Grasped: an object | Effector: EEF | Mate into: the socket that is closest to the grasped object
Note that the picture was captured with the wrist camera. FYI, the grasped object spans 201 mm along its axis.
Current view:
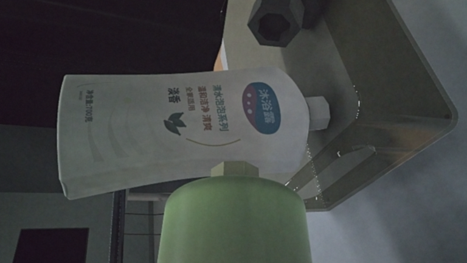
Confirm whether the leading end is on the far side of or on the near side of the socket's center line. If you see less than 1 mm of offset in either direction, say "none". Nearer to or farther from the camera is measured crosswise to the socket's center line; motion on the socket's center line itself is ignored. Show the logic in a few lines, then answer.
Leading end at [235, 173], socket at [273, 27]
Gap along the axis ≈ 160.9 mm
Pushed straight in, it lands at [273, 20]
Its miss has a component of 7.2 px to the near side
Scale that way ≈ 0.95 px/mm
Offset = 7.2 / 0.95 = 7.6 mm
Final answer: near side
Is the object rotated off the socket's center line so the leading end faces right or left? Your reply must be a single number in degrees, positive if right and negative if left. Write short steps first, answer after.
Leading end at [235, 173]
50 mm back along its center line: [234, 256]
If it were straight, that would be at [214, 254]
The difference has a component of 19.8 px right
At about 1.91 px/mm, that's 19.8 / 1.91 = 10.4 mm
Its back end leans asin(10.4 / 50) = 12° that way, so its leading end points left
Final answer: -12
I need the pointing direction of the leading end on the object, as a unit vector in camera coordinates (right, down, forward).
[0.01, -0.79, 0.61]
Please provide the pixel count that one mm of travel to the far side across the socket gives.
0.9
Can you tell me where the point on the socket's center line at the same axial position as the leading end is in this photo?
[236, 179]
